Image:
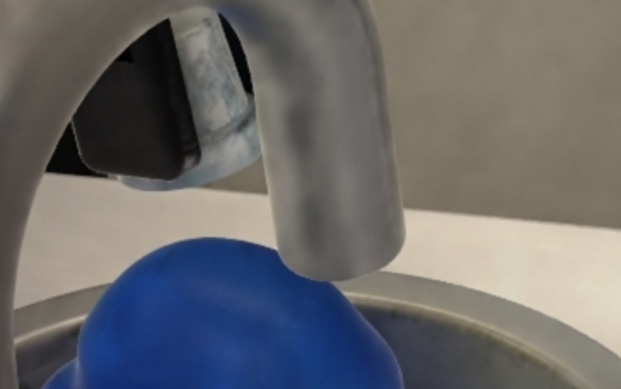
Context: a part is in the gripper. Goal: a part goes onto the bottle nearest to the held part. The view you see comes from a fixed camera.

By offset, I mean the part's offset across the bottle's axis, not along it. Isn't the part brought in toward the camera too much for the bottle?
No
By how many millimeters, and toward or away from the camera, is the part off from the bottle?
2.5 mm away from the camera.
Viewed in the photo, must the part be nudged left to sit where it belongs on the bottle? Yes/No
No
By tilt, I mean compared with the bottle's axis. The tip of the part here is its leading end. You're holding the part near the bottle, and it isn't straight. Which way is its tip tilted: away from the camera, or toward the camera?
toward
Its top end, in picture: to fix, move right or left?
right
